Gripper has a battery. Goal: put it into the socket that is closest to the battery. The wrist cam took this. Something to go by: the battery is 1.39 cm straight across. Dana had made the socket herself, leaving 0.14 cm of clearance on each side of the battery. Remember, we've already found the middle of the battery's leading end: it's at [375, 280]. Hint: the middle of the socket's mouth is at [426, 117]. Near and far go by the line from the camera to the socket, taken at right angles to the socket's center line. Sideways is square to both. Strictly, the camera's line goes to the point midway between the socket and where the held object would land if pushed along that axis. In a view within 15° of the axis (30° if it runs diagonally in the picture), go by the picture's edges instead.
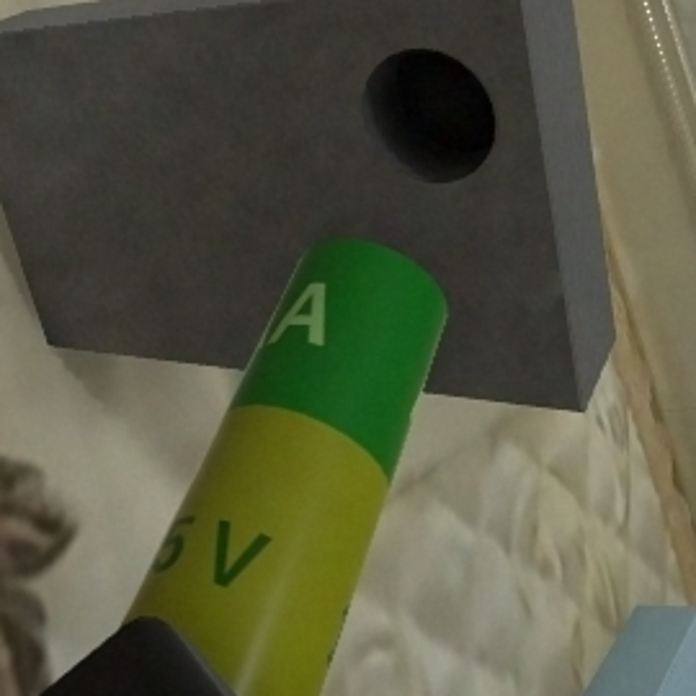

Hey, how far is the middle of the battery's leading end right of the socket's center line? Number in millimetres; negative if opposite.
+8.1

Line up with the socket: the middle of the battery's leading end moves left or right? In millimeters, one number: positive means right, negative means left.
-8.1

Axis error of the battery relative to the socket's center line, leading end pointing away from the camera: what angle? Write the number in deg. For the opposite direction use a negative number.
-12

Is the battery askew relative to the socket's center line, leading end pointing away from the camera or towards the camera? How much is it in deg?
Towards, 12°

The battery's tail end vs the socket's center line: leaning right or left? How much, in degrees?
Right, 16°
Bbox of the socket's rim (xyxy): [361, 48, 495, 183]
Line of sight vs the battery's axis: 54°
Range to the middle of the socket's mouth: 11.3 cm
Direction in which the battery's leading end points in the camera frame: [0.36, -0.66, 0.67]
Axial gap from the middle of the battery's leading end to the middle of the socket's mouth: 29.8 mm
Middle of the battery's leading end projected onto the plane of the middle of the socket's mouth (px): [485, 156]
